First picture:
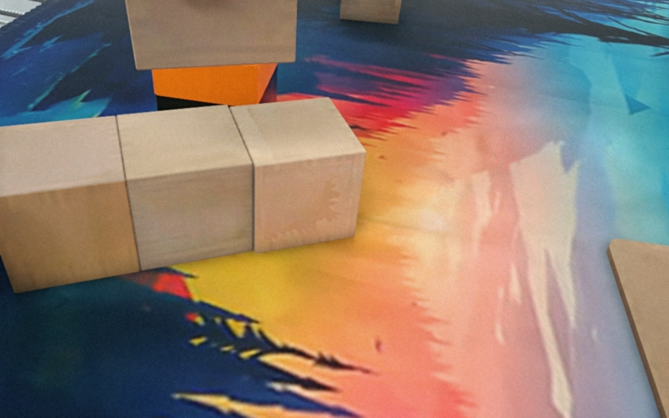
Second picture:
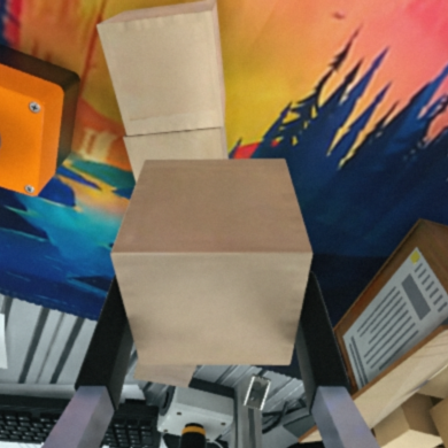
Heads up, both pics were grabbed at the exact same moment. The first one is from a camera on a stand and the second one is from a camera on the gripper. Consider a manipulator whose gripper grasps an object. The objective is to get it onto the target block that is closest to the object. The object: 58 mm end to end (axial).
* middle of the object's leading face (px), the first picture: [211, 33]
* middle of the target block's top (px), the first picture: [181, 137]
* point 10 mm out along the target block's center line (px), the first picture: [180, 120]
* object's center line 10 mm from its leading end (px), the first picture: [209, 9]
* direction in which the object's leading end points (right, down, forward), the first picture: [-0.07, 0.76, 0.64]
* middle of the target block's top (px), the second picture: [179, 176]
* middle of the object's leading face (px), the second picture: [215, 215]
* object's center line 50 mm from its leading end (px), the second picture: [213, 298]
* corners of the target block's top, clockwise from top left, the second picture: [122, 137], [220, 127], [229, 211], [145, 217]
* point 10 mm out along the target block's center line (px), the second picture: [177, 184]
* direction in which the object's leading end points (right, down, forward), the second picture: [0.01, -0.62, 0.78]
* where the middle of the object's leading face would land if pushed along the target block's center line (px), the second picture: [219, 154]
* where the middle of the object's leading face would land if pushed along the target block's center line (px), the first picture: [217, 164]
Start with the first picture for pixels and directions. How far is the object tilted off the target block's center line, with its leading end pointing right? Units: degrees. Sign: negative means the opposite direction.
1
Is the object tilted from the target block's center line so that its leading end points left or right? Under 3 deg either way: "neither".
neither
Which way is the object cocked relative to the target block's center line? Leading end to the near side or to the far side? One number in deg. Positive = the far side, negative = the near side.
1
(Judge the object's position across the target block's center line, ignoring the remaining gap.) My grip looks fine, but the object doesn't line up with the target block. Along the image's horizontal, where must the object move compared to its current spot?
To the left of it.
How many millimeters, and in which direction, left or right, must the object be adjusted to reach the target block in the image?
16 mm, left
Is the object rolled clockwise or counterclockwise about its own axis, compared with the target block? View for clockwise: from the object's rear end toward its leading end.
clockwise
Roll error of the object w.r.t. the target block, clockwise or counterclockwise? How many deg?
clockwise, 6 deg
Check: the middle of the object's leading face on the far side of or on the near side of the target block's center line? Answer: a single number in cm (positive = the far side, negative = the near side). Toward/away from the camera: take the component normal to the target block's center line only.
-2.5
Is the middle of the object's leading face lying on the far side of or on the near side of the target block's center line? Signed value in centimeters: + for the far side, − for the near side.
-2.5
